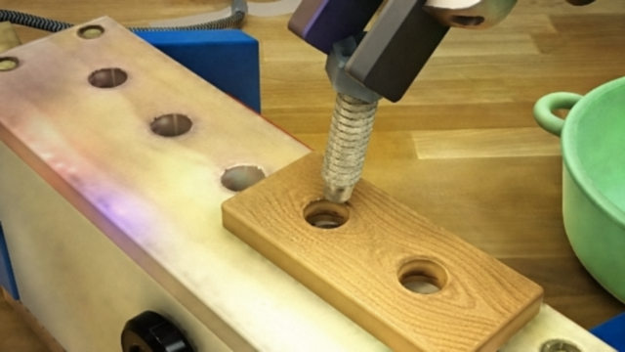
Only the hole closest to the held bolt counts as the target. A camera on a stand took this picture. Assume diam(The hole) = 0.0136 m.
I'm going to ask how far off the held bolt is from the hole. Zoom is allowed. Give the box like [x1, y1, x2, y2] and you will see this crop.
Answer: [240, 80, 430, 270]
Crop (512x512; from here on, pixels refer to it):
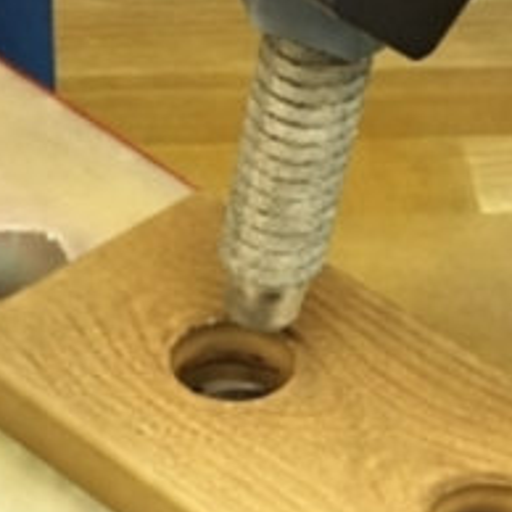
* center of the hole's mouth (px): (233, 358)
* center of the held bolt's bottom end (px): (259, 308)
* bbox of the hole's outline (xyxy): [170, 319, 296, 399]
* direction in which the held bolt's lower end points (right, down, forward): [-0.14, 0.74, 0.66]
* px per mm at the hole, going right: 9.3
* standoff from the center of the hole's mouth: 3.3 mm
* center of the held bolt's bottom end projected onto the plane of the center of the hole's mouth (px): (259, 332)
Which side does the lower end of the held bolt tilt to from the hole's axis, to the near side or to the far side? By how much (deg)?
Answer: 4° to the far side
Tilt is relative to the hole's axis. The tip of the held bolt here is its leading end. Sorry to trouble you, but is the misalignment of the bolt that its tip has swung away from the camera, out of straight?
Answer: Yes
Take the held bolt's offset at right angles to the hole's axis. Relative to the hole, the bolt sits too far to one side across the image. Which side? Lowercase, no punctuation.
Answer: right
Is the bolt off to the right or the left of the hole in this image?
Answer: The right
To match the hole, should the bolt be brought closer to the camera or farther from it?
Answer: Closer
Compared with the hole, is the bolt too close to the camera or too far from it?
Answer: Too far
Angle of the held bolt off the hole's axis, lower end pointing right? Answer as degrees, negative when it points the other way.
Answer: -8
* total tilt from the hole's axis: 8°
